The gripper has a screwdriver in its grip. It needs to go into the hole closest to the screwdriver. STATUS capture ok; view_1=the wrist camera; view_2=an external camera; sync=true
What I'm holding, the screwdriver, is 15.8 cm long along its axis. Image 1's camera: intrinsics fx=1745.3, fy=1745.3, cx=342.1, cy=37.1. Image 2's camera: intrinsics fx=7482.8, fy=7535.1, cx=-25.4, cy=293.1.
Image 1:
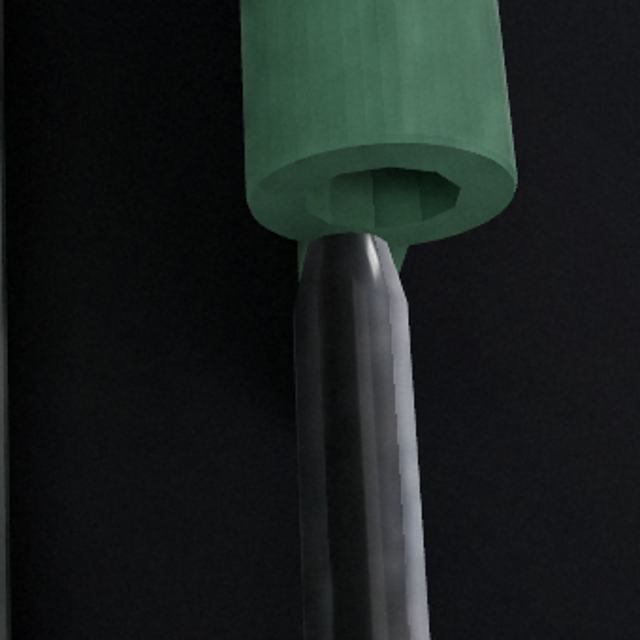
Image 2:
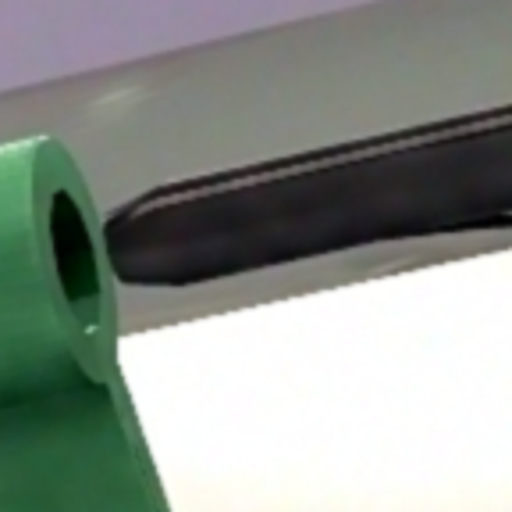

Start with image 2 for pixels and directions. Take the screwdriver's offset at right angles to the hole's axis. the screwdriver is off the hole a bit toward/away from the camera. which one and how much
toward, 3.5 mm
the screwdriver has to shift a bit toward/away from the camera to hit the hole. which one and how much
away, 3.5 mm
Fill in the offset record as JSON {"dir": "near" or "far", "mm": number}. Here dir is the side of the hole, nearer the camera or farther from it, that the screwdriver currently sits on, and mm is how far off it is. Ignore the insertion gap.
{"dir": "near", "mm": 3.5}
